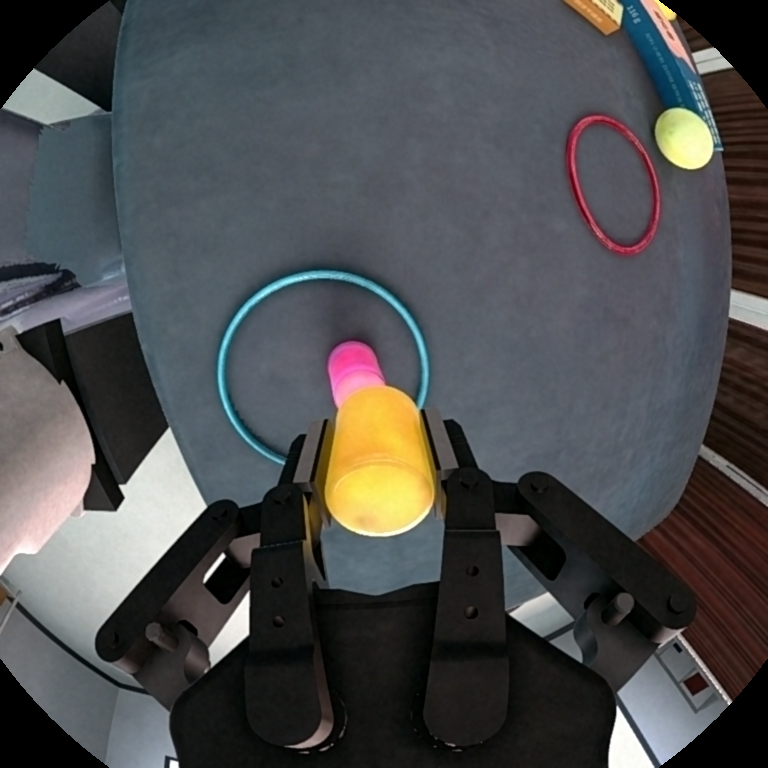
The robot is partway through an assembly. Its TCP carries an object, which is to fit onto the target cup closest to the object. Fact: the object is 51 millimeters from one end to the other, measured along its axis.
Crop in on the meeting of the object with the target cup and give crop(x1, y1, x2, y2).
crop(270, 350, 490, 570)
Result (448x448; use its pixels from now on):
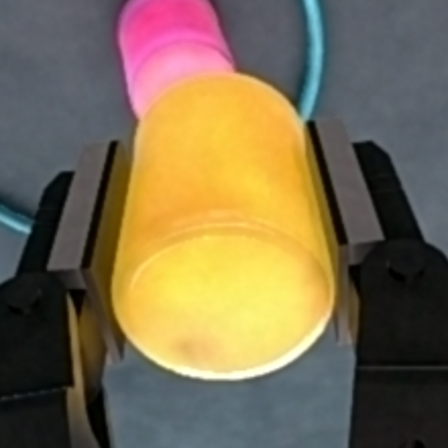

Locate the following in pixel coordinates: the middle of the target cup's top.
(186, 94)

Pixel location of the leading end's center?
(220, 152)

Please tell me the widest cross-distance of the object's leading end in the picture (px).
171 px

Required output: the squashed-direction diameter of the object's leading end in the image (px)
150 px

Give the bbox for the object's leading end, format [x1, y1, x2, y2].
[135, 72, 305, 222]

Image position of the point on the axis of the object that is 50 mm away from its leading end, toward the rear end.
(223, 304)

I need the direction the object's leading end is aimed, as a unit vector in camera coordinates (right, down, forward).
[-0.02, -0.36, 0.93]

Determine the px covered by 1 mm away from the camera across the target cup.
3.6

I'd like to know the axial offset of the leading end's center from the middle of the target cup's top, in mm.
28.4 mm

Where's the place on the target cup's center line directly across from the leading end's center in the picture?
(201, 145)

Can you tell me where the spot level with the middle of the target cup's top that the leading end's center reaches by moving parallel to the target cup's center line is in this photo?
(202, 100)

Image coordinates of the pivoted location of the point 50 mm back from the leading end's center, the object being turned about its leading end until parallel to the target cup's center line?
(273, 301)

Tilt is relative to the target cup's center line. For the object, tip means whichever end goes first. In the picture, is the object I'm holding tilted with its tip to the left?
No

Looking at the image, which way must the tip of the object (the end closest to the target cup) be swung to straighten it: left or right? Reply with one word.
left

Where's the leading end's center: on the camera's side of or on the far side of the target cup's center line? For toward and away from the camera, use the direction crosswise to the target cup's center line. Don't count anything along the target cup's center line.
far side
